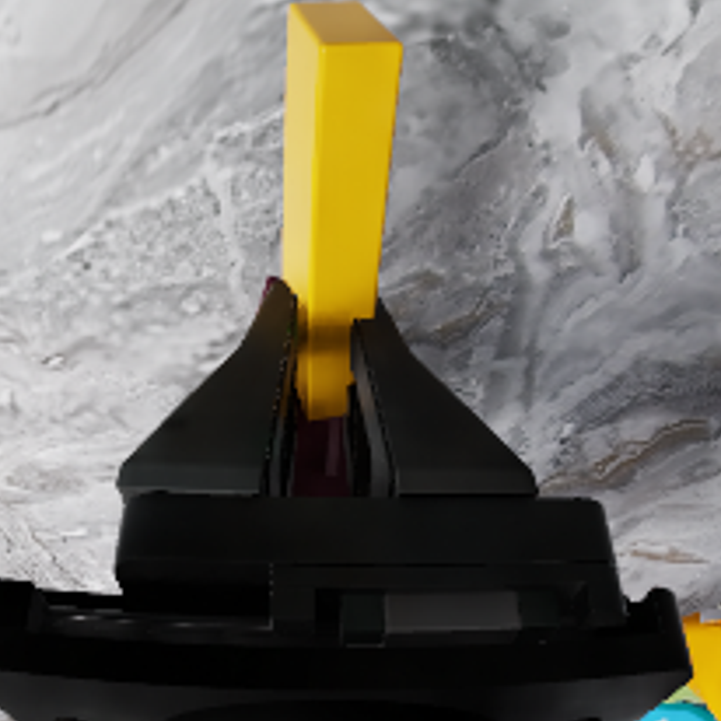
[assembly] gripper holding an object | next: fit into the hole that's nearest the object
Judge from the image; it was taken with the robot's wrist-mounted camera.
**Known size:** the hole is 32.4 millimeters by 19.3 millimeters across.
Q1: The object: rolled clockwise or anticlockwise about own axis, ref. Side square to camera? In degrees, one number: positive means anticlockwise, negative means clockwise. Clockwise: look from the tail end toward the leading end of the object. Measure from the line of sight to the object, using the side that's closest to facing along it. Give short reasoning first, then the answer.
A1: Across its leading end, its midline runs from (293, 382) to (351, 373)
Square to the camera, that would run from (293, 377) to (352, 379)
So it's rolled about 16° anticlockwise
So: 16
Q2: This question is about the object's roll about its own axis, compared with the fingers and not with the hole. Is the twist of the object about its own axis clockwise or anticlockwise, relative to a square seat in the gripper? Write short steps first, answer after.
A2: Across its leading end, its midline runs from (293, 382) to (351, 373)
Square in the fingers, that would run from (293, 377) to (352, 379)
So it's rolled about 15° anticlockwise
So: anticlockwise
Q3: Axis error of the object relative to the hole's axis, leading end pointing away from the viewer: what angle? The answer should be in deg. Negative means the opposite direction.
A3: 4
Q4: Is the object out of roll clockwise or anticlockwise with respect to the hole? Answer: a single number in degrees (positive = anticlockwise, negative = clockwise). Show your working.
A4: Across its leading end, its midline runs from (293, 382) to (351, 373)
Matched to the hole, that would run from (293, 376) to (352, 380)
So it's rolled about 18° anticlockwise
So: 18
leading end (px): (322, 378)
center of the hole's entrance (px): (304, 419)
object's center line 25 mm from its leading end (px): (326, 297)
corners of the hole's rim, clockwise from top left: (275, 368), (343, 386), (336, 477), (260, 458)
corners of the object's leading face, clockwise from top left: (282, 345), (337, 338), (367, 413), (306, 423)
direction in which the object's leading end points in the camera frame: [-0.11, 0.71, 0.70]
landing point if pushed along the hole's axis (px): (305, 418)
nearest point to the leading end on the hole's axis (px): (321, 379)
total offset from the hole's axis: 0.7 mm
